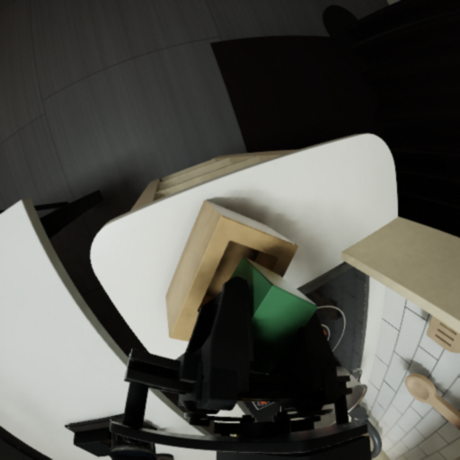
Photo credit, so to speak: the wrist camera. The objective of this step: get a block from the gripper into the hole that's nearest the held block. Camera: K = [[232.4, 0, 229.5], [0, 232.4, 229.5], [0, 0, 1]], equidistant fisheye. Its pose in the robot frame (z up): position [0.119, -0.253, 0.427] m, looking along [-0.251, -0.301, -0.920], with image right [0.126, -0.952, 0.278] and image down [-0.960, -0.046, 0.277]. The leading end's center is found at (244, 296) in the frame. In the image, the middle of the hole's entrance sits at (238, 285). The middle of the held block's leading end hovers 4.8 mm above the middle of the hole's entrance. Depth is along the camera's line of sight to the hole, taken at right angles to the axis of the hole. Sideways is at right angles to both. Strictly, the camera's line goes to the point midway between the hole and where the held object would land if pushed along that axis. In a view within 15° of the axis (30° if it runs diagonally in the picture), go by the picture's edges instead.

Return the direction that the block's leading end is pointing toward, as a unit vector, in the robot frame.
[-0.11, -0.06, -0.99]
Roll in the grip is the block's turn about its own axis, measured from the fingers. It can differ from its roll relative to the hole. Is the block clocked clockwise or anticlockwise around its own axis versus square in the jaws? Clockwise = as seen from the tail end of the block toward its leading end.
Clockwise
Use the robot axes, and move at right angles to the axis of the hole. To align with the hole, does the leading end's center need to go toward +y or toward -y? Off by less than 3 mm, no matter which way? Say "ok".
ok
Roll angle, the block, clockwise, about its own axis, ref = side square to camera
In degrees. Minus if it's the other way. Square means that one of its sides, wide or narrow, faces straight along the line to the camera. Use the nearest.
-27.8
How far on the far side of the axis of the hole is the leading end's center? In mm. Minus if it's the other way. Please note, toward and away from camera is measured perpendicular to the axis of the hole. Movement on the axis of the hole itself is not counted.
+4.8
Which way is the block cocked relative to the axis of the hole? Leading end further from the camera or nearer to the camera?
Further
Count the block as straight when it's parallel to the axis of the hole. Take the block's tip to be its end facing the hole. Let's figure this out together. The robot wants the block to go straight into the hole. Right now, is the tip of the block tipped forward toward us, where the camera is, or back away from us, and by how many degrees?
Back away from us, 6.8 degrees.
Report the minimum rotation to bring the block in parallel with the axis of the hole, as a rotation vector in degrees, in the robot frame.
[3, -6, 0]
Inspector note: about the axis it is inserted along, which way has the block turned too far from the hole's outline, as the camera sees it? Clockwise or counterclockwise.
clockwise
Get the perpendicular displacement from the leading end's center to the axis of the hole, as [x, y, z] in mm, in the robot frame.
[4.3, 2.3, 0.0]
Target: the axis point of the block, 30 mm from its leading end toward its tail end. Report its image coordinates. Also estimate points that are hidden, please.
(264, 326)
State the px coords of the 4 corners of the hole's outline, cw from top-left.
(229, 240), (279, 257), (245, 321), (196, 311)
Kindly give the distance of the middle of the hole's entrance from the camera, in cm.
12.6 cm
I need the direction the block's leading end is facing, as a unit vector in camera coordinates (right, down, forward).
[-0.24, -0.17, 0.96]
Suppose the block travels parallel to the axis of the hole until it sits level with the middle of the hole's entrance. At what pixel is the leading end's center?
(241, 292)
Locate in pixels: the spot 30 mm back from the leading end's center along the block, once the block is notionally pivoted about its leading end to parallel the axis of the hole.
(266, 331)
